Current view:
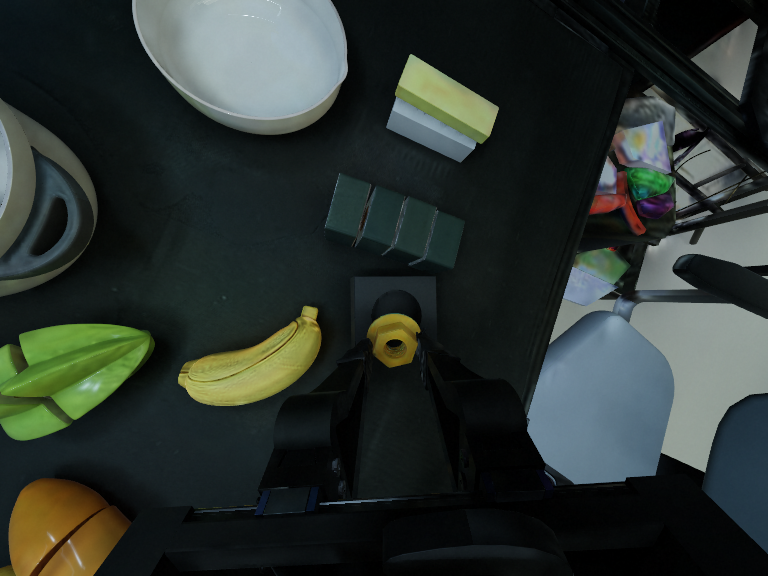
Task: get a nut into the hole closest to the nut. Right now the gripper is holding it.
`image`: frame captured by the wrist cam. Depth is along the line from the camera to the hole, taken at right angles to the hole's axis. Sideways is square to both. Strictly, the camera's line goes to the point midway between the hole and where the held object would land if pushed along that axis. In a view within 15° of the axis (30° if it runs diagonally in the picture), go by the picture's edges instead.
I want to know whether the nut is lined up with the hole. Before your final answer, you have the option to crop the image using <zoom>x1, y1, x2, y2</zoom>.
<zoom>290, 220, 450, 380</zoom>
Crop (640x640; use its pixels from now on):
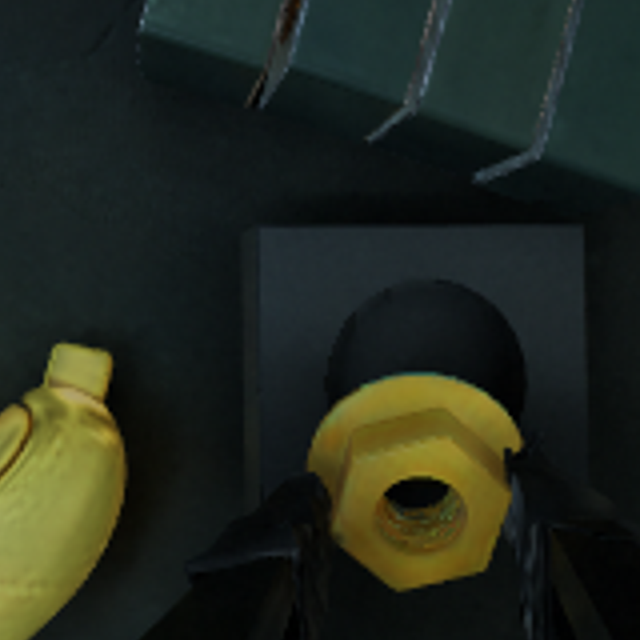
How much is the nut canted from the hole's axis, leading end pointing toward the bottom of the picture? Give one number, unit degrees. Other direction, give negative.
-25
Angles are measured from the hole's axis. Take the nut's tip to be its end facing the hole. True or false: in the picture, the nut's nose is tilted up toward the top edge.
True
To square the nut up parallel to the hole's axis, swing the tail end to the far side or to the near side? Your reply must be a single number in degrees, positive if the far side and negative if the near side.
+2
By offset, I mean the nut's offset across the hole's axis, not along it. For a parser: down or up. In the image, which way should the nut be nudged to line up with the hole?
up
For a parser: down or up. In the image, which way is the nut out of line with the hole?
down
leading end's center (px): (416, 471)
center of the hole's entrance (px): (428, 382)
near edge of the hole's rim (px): (334, 340)
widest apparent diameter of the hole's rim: 209 px
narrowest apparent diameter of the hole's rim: 199 px
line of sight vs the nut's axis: 32 degrees
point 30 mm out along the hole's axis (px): (485, 398)
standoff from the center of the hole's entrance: 15.0 mm
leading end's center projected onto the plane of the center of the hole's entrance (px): (393, 457)
